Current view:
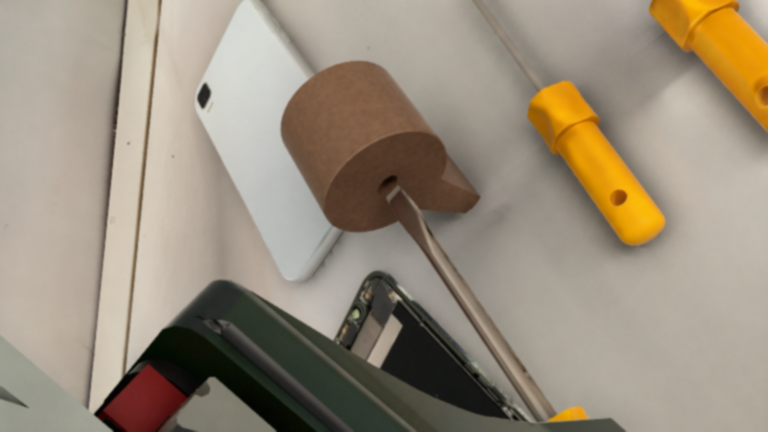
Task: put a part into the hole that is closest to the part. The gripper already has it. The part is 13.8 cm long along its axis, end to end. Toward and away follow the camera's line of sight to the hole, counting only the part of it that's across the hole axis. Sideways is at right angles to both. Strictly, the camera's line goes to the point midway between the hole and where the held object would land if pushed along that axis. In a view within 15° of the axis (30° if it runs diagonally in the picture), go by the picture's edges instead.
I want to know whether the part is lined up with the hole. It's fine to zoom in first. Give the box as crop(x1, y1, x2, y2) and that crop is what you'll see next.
crop(330, 150, 450, 270)
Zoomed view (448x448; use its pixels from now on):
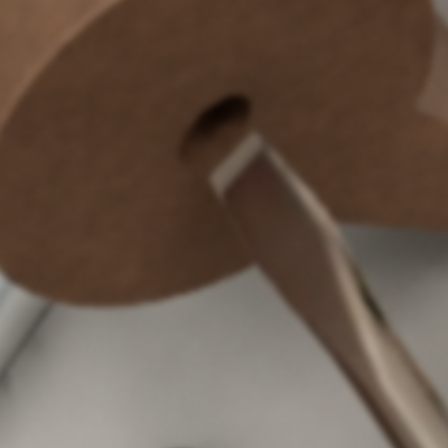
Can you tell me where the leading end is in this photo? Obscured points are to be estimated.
(234, 155)
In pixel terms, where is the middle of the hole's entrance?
(214, 130)
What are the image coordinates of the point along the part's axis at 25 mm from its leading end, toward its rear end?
(387, 380)
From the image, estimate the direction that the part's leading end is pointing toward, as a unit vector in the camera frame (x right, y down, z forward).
[-0.47, -0.72, 0.50]
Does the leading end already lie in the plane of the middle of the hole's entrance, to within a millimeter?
No
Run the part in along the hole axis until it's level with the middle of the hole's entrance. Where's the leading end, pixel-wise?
(214, 125)
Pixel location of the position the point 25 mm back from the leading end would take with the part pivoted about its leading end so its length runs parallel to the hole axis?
(381, 374)
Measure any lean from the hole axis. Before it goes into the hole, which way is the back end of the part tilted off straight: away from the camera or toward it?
The back end is tilted 3° away from the camera.
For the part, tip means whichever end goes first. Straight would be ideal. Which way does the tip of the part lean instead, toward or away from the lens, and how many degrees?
Toward the lens, 3°
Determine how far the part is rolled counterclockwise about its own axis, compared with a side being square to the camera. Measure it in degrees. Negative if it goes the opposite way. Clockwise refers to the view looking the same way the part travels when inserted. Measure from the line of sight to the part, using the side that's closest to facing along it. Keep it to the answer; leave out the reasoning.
21
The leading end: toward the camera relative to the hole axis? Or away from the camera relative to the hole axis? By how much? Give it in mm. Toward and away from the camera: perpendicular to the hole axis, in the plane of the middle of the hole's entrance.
Toward, 1 mm
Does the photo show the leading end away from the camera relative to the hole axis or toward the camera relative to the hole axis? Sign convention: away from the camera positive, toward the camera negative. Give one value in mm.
-1
